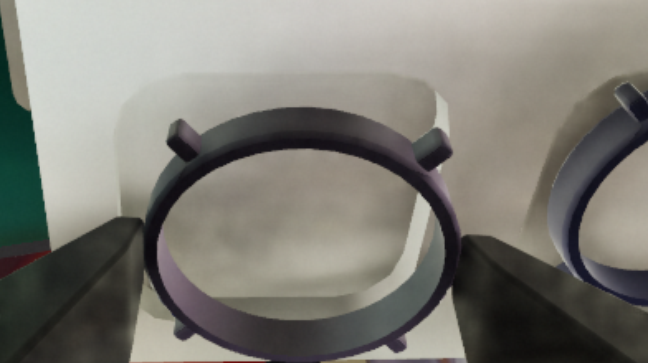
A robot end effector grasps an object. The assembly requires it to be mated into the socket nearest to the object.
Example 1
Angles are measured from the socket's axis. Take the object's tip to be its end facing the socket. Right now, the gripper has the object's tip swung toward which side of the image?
Right

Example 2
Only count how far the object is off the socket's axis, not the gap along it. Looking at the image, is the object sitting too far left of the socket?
No

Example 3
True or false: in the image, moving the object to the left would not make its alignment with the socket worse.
True
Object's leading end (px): (296, 229)
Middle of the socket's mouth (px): (275, 210)
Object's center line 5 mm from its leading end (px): (297, 251)
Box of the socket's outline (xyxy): [108, 68, 467, 324]
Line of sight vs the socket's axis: 40.7 deg
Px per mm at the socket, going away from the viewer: 4.7
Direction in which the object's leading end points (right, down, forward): [0.08, -0.58, 0.81]
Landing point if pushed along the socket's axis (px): (291, 207)
